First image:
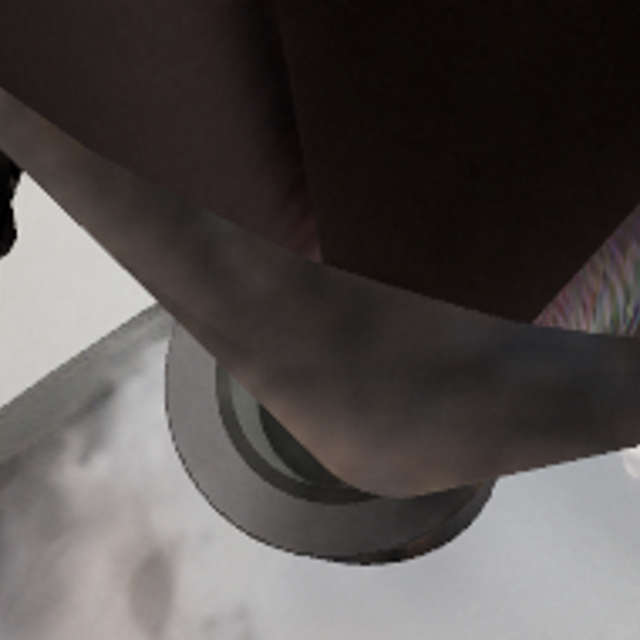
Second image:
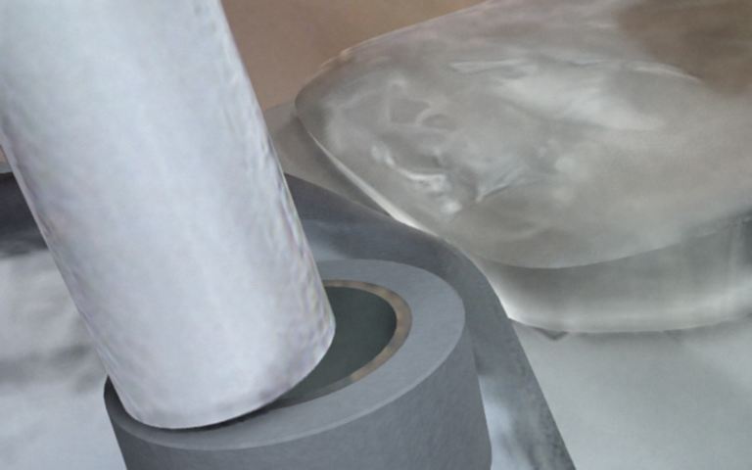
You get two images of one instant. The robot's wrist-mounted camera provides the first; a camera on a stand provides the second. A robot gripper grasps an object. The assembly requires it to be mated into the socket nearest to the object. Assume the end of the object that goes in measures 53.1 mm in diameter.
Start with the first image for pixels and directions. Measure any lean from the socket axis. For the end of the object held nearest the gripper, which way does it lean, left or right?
right
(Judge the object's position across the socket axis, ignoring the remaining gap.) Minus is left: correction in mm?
-14.9 mm
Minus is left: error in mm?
14.9 mm
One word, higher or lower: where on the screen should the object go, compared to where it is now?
higher
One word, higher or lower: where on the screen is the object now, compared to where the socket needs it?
lower
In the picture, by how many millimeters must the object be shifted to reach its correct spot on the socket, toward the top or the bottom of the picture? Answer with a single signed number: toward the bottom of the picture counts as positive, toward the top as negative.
-3.8 mm
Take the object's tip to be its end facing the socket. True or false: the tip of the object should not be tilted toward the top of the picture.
True
